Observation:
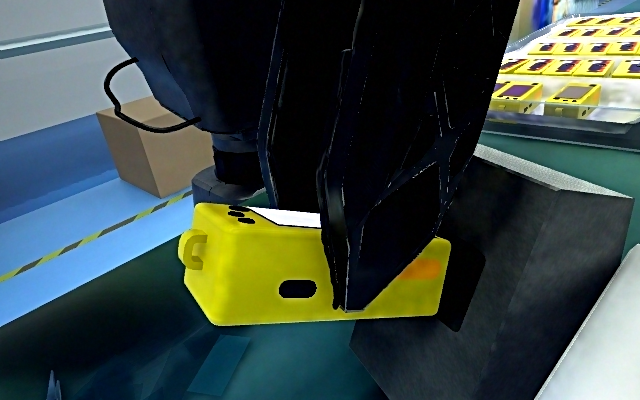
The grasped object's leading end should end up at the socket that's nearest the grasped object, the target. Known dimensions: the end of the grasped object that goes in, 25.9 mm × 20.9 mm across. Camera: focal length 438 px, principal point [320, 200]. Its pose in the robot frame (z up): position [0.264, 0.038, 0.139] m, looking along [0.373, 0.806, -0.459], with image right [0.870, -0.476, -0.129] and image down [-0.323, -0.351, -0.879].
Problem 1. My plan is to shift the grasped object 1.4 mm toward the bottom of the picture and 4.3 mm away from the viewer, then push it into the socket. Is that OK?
No. That move goes the wrong way. Twist the grasped object 11.3° clockwise, as seen from its tail end. Move the grasped object 1.4 mm toward the bottom of the picture and 4.3 mm toward the viewer. Then push it straight in.

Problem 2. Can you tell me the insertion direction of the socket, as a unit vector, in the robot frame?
[0.92, -0.04, -0.40]

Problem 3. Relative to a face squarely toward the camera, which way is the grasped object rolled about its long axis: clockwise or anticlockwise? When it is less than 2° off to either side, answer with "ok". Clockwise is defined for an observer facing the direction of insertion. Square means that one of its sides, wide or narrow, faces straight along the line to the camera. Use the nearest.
clockwise

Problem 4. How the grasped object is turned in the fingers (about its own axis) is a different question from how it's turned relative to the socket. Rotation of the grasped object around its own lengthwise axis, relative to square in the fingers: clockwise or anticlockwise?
anticlockwise

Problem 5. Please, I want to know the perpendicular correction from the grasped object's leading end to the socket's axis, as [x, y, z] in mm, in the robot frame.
[0.2, -4.5, 0.8]

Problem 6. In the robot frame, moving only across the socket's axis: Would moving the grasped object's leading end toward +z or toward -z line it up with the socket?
+z
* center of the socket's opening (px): [434, 269]
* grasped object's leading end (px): [414, 264]
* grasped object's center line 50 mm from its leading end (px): [248, 259]
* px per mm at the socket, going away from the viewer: 2.6
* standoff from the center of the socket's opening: 3.2 mm
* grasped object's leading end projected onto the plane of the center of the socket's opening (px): [423, 264]
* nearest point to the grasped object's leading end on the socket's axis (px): [425, 269]
